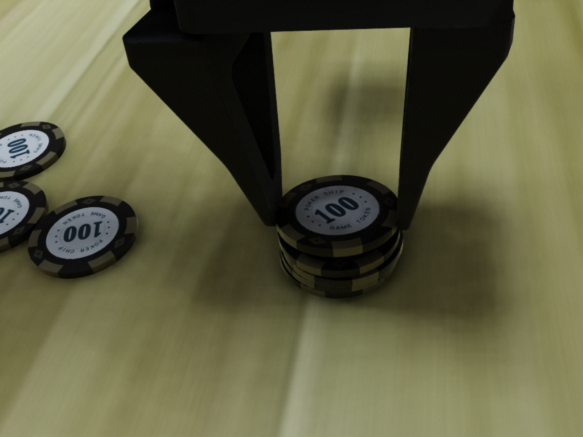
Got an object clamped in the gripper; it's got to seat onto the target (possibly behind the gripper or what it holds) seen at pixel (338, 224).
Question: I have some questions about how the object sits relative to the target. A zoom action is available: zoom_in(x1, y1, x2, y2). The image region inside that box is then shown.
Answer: zoom_in(250, 130, 450, 330)
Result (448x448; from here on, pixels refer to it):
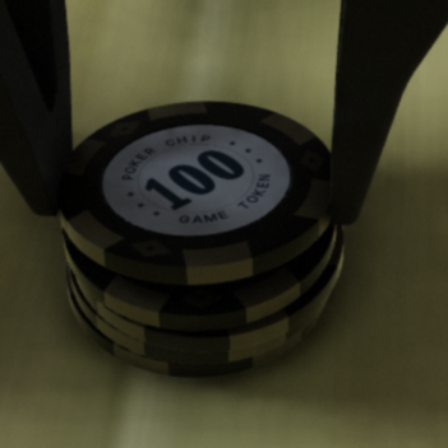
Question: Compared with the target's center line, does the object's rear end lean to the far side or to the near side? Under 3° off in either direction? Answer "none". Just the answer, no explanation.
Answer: Far side
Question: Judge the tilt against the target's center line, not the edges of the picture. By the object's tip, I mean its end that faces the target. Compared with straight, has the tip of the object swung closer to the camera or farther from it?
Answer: closer
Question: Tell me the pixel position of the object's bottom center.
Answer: [196, 195]
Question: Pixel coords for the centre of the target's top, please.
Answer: [197, 212]
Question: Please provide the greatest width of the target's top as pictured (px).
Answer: 276
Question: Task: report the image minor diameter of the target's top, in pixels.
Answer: 193
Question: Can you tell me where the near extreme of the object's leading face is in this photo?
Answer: [202, 285]
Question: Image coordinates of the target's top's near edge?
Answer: [204, 316]
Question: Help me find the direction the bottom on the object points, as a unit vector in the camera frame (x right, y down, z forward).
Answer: [0.10, 0.80, 0.60]
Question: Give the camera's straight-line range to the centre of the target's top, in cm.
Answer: 20.3 cm
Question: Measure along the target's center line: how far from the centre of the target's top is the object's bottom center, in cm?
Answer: 0.37 cm
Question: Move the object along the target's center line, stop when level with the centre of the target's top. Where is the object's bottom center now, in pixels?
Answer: [197, 213]
